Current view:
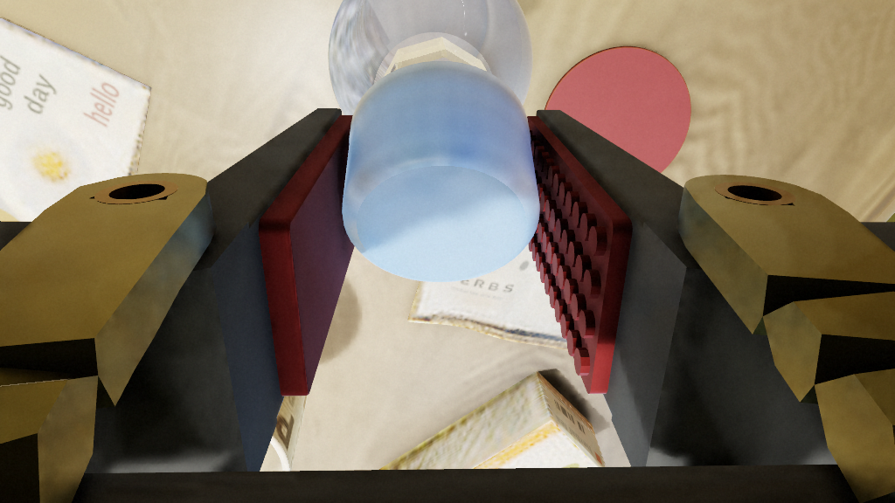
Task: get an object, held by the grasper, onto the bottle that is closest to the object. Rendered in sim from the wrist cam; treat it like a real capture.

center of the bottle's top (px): (436, 117)
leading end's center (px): (439, 136)
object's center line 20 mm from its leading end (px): (441, 217)
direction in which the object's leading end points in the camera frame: [-0.02, -0.77, 0.64]
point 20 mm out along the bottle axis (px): (439, 146)
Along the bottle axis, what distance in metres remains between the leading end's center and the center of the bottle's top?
Can't tell exactly when looking along the axis: probably 0.006 to 0.019 m. A look from the side would help.
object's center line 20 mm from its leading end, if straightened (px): (443, 175)
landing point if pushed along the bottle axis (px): (437, 115)
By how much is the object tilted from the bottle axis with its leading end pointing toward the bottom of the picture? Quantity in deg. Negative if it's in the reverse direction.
-22.5
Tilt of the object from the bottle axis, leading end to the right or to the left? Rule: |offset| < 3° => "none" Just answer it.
none
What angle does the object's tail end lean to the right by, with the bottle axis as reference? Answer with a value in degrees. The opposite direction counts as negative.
-1.1
